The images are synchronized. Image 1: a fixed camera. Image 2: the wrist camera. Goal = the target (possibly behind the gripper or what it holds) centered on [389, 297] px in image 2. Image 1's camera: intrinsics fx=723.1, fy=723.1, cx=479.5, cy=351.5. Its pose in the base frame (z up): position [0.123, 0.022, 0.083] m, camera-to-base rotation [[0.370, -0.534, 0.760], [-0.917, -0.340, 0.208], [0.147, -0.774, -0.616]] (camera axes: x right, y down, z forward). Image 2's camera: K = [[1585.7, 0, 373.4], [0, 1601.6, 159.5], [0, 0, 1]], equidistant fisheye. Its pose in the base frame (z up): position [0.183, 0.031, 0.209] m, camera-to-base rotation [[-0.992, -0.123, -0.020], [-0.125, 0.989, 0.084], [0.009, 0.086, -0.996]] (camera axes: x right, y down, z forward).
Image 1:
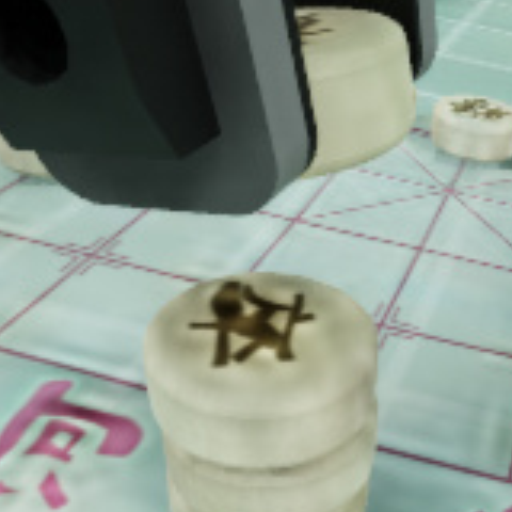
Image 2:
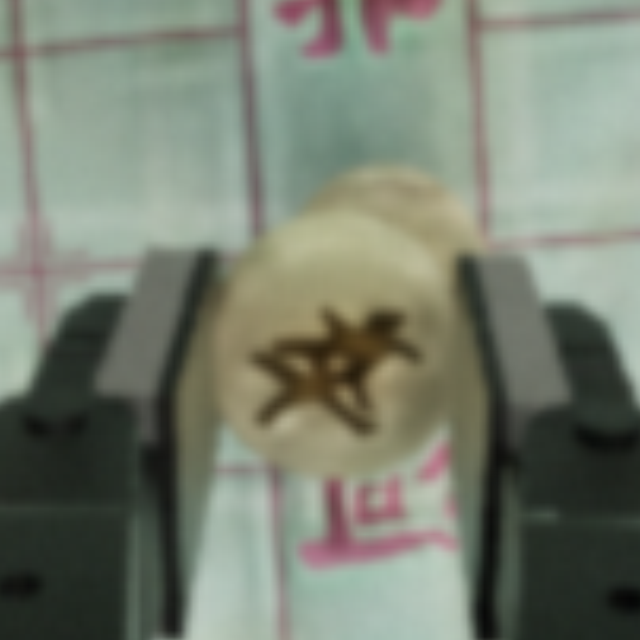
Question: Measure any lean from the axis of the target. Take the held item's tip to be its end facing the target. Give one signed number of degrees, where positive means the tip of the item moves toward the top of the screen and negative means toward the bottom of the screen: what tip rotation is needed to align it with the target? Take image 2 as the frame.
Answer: -12
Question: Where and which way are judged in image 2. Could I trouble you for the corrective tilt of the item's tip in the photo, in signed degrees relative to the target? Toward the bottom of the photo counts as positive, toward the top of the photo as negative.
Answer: +12°
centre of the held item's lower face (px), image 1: [289, 139]
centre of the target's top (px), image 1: [264, 328]
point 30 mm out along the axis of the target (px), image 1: [251, 45]
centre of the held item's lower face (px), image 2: [335, 327]
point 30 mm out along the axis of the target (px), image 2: [395, 352]
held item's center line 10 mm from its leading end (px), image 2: [334, 368]
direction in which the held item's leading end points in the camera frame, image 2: [-0.01, -0.28, 0.96]
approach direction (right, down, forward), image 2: [-0.01, -0.09, 1.00]
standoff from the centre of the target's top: 0.0197 m
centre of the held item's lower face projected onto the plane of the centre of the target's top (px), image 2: [338, 293]
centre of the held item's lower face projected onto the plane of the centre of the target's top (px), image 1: [292, 302]
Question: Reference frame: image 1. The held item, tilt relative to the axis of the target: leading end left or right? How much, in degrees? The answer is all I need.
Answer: right, 10°
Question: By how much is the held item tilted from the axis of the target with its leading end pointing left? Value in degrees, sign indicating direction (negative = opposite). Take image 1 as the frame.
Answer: -10
